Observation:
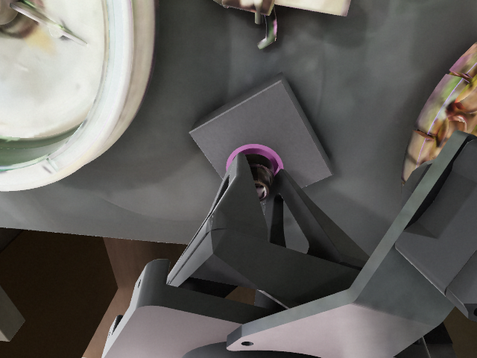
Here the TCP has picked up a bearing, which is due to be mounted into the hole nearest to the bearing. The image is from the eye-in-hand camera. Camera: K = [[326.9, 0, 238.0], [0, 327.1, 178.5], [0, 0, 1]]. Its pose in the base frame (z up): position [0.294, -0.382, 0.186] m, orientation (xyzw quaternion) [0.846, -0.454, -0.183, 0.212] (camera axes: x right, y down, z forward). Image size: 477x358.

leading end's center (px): [252, 169]
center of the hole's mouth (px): [254, 169]
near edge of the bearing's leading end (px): [255, 153]
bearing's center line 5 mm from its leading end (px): [252, 175]
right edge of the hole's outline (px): [278, 173]
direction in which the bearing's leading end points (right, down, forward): [0.01, -0.69, 0.72]
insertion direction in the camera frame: [0.12, -0.52, 0.84]
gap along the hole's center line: 6.2 mm
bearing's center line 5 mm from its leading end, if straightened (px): [251, 173]
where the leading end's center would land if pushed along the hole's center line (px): [253, 164]

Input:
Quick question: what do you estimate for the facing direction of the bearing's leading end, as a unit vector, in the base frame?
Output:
[0.12, 0.19, -0.97]

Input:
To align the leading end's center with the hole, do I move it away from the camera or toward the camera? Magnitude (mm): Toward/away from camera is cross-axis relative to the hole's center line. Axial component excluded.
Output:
away, 3.9 mm

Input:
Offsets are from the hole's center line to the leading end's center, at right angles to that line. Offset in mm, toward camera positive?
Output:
3.9 mm

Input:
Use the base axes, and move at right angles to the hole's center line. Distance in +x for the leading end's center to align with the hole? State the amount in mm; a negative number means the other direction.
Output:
-3.0

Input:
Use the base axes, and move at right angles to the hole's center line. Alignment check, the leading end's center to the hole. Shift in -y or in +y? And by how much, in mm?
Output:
-y, 2.8 mm

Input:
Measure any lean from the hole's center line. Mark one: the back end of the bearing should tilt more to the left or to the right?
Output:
left

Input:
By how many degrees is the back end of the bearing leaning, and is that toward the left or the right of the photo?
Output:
7°, toward the right.

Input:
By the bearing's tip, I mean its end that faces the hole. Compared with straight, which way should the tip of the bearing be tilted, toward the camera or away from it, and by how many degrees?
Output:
Away from the camera, 11°

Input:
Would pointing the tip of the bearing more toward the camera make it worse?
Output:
Yes

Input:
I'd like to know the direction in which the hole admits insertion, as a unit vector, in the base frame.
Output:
[0.00, 0.00, -1.00]
